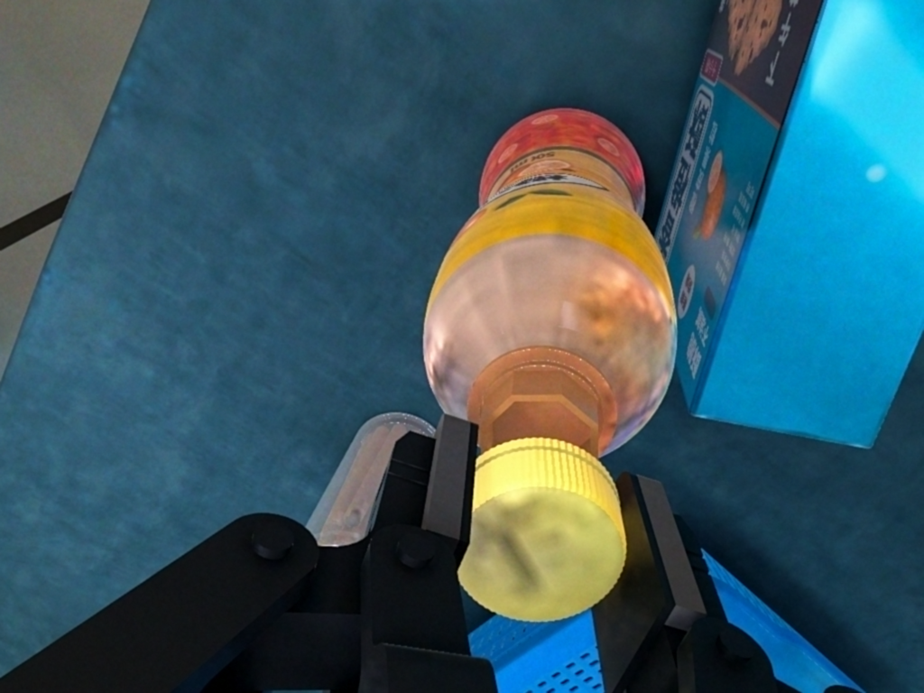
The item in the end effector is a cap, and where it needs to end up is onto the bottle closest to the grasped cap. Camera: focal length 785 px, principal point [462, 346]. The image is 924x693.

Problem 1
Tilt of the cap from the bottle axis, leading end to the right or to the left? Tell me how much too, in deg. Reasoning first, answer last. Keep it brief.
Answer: Leading end at [534, 508]
10 mm back along its center line: [537, 543]
If it were straight, that would be at [532, 544]
The difference has a component of 4.9 px to the right
At about 5.86 px/mm, that's 4.9 / 5.86 = 0.8 mm
Its rear end leans asin(0.8 / 10) = 5° that way, so its leading end points to the left
Final answer: left, 5 degrees
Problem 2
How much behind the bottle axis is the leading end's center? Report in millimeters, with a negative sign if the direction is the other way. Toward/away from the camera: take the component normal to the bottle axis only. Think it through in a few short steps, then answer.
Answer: Leading end at [534, 508], bottle at [538, 446]
Gap along the axis ≈ 15.1 mm
Pushed straight on, it lands at [537, 461]
Its miss has a component of 15.1 px away from the viewer
Scale that way ≈ 4.22 px/mm
Offset = 15.1 / 4.22 = 3.6 mm
Final answer: 3.6
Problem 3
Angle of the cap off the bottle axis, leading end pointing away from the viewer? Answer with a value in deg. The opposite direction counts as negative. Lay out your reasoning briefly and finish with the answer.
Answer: If it were straight, the cap would be seen about 37° from end-on
It's seen about 36° from end-on
Its rear end leans 37 - 36 = 1° toward the viewer, so its leading end points away from the viewer
Final answer: 1
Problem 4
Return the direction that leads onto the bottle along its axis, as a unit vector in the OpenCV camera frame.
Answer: [0.12, -0.43, 0.89]
